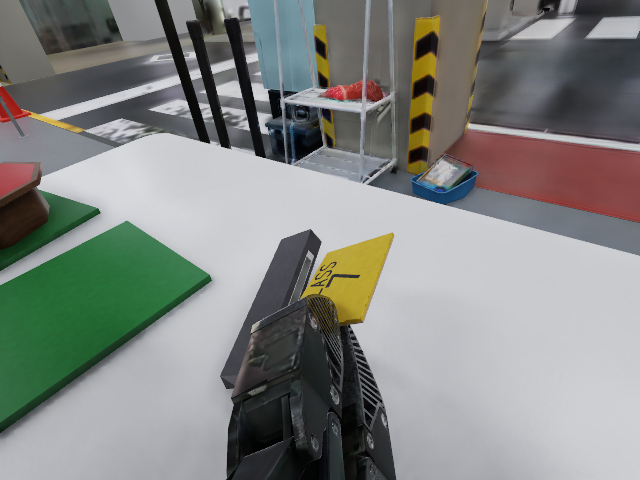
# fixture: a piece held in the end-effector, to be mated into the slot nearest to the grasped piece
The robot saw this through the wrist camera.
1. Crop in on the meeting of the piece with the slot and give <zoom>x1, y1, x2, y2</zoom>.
<zoom>200, 170, 440, 410</zoom>
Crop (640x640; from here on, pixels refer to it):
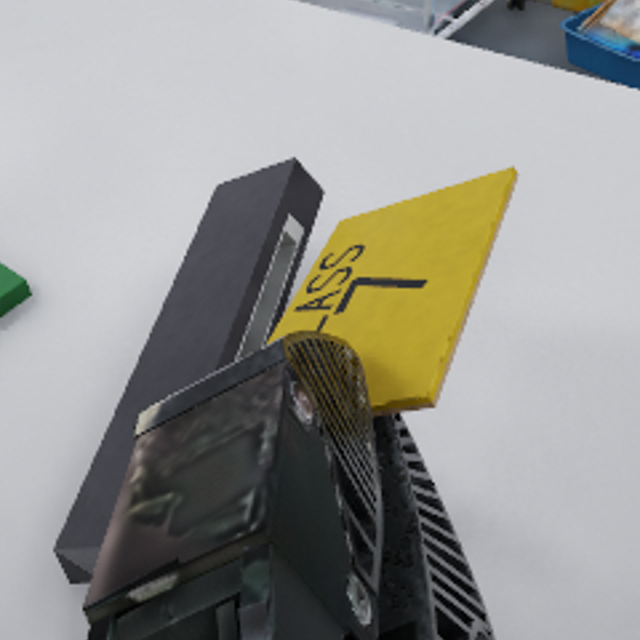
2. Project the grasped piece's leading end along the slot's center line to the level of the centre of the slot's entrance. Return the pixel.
[233, 329]
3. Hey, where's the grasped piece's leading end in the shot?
[288, 316]
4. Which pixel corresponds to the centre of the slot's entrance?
[249, 353]
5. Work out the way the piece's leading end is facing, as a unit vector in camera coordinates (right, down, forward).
[-0.78, 0.27, 0.57]
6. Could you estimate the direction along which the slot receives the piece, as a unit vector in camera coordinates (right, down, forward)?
[-0.78, 0.25, 0.57]
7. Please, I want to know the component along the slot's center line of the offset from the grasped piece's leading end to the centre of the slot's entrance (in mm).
17.1 mm
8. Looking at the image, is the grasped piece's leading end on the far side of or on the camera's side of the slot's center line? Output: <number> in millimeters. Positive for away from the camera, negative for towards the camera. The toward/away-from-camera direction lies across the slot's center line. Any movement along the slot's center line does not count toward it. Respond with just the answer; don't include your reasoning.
-3.8
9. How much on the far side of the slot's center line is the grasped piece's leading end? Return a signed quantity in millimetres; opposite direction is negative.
-3.8
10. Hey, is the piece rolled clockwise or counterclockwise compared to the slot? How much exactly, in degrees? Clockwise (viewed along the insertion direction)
Clockwise, 13 degrees
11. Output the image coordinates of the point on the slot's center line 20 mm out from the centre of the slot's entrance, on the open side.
[313, 340]
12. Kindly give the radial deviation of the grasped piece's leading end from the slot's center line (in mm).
7.5 mm
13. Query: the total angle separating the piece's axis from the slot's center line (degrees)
1 degree
